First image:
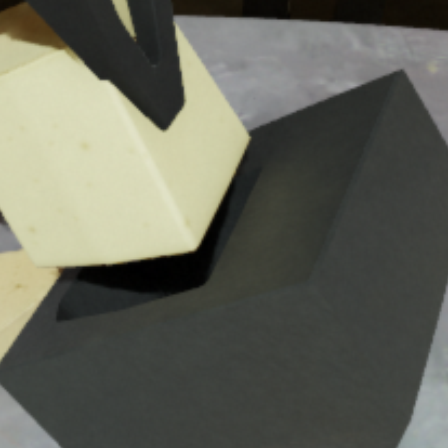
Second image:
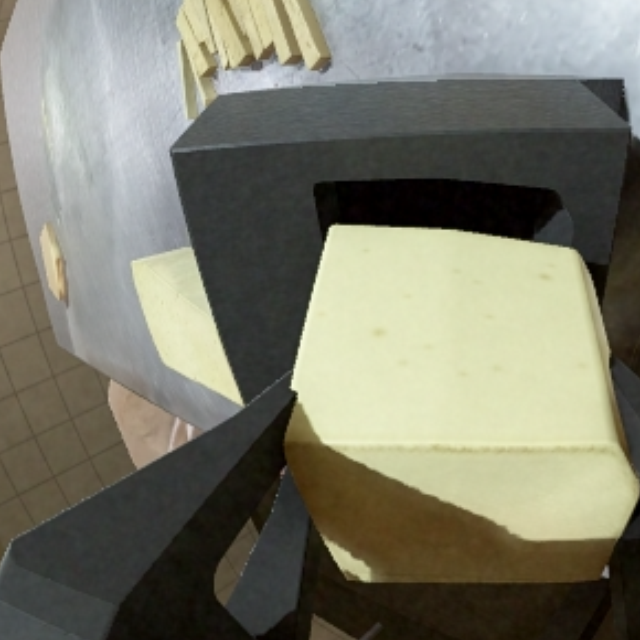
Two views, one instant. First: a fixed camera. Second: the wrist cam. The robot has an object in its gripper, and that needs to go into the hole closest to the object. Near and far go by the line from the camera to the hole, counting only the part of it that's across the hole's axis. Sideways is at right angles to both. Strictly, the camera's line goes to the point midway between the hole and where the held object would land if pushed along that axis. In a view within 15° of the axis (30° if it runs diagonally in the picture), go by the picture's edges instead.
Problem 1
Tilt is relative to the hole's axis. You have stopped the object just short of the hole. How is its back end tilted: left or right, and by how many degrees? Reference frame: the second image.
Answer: Left, 9°
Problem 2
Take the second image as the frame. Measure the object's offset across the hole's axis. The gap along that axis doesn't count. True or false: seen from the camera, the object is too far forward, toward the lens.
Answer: False
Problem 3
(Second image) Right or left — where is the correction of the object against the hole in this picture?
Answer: Left
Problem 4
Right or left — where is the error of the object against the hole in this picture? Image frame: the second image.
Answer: Right
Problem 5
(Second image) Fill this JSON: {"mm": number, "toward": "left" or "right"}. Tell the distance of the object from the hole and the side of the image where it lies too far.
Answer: {"mm": 1, "toward": "right"}
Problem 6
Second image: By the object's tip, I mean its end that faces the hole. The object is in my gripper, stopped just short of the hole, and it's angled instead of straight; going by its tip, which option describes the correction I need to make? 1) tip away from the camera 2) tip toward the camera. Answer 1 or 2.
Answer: 2
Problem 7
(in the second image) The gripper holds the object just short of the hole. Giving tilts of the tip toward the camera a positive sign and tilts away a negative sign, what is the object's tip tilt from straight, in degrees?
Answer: -2°
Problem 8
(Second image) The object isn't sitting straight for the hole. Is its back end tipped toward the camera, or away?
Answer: Toward
